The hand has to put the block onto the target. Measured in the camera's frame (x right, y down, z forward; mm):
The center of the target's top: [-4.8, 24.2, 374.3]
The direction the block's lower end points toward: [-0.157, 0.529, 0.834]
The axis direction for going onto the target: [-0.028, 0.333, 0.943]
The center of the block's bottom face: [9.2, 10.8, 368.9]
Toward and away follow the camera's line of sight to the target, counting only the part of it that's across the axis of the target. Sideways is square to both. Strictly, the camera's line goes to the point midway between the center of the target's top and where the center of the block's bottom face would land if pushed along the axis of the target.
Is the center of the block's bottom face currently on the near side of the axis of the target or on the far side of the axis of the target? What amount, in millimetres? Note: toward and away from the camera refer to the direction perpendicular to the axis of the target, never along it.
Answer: Far side, 12 mm
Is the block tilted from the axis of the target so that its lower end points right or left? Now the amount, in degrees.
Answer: Left, 6 degrees
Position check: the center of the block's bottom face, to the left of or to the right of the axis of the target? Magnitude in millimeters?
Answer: Right, 12 mm
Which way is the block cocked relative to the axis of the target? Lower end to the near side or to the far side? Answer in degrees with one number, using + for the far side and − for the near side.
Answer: -14
